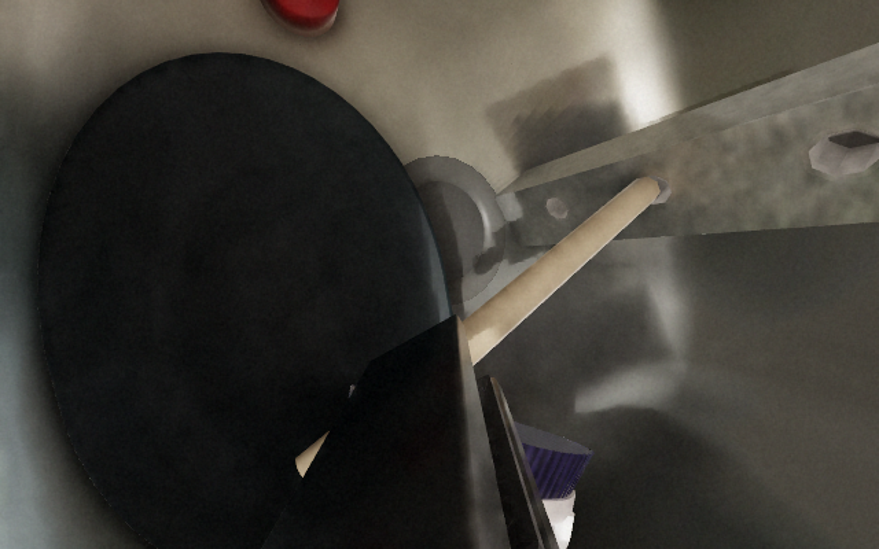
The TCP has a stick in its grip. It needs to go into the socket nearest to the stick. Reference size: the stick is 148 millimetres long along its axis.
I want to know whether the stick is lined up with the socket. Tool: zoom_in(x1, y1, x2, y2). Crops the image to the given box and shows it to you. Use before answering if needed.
zoom_in(580, 130, 720, 270)
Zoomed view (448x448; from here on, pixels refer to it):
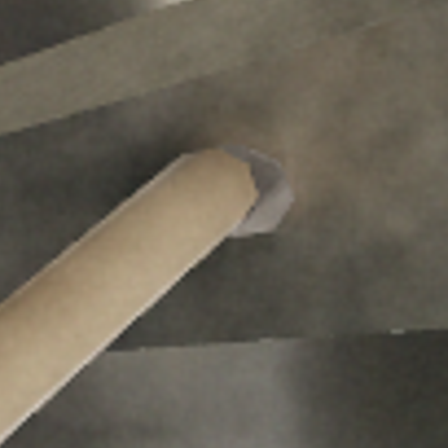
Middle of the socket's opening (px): (233, 191)
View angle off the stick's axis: 33 degrees
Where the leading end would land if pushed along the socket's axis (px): (217, 182)
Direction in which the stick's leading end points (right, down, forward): [0.74, -0.53, 0.42]

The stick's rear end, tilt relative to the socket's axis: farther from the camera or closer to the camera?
Closer

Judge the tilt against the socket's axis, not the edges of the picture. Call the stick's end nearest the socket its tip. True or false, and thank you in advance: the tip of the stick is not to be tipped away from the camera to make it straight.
True
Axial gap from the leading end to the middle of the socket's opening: 1.8 mm
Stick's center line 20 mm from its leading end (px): (126, 262)
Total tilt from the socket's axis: 7 degrees
